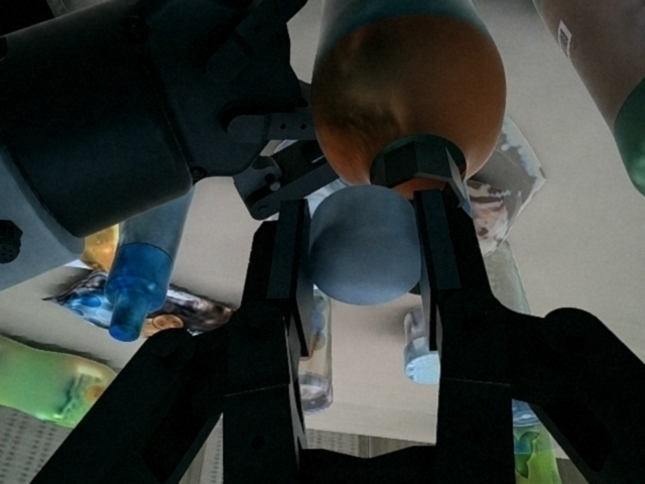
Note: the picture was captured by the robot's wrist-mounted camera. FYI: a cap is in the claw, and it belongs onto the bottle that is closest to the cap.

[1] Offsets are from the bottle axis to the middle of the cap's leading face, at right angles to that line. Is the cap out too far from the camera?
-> Yes
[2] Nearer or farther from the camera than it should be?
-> farther
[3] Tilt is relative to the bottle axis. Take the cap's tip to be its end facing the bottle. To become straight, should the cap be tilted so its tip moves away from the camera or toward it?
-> It should be tilted so its tip moves toward the camera.
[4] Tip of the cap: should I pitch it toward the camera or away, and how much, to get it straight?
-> Toward, 3.3°
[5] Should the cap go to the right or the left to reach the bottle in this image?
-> The right
